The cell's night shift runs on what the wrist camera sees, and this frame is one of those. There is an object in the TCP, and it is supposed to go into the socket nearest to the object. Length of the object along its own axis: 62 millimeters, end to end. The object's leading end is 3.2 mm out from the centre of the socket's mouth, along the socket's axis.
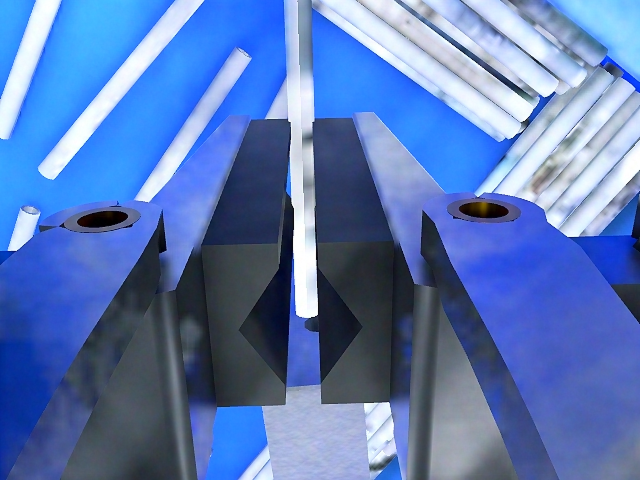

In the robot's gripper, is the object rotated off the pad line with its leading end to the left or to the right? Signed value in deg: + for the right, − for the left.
0
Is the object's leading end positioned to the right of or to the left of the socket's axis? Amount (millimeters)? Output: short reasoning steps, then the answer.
Leading end at (307, 312), socket at (321, 323)
Gap along the axis ≈ 3.2 mm
Pushed straight in, it lands at (309, 325)
Its miss has a component of 12.2 px to the left
Scale that way ≈ 4.76 px/mm
Offset = 12.2 / 4.76 = 2.6 mm
So: Left, 2.6 mm
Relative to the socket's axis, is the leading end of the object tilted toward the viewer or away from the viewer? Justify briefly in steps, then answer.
Leading end at (307, 312)
50 mm back along its center line: (298, 63)
If it were straight, that would be at (278, 66)
The difference has a component of 1.3 px away from the viewer
At about 0.82 px/mm, that's 1.3 / 0.82 = 1.6 mm
Its tail end leans asin(1.6 / 50) = 2° that way, so its leading end points toward the viewer
So: Toward
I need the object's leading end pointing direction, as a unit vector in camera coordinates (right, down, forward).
[0.02, 0.93, 0.37]
